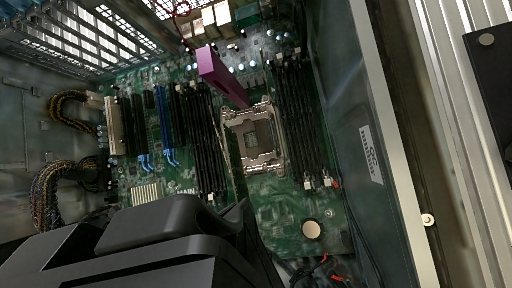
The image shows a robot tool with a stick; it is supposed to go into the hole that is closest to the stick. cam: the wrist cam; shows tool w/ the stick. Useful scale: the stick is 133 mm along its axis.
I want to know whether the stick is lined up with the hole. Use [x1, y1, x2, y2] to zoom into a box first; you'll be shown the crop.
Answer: [160, 40, 330, 210]
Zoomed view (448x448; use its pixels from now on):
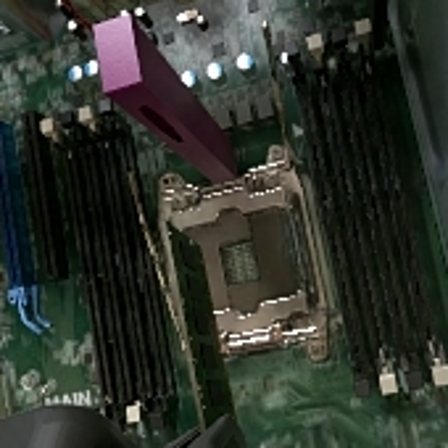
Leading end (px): (182, 234)
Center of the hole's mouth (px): (163, 125)
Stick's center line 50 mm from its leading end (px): (212, 384)
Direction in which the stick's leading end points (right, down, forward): [-0.22, -0.94, 0.27]
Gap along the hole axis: 35.7 mm
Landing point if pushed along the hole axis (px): (164, 133)
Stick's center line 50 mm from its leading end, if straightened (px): (209, 385)
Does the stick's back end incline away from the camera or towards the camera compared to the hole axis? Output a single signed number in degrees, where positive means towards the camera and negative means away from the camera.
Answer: 9.8
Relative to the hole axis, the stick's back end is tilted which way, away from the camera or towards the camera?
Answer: Towards
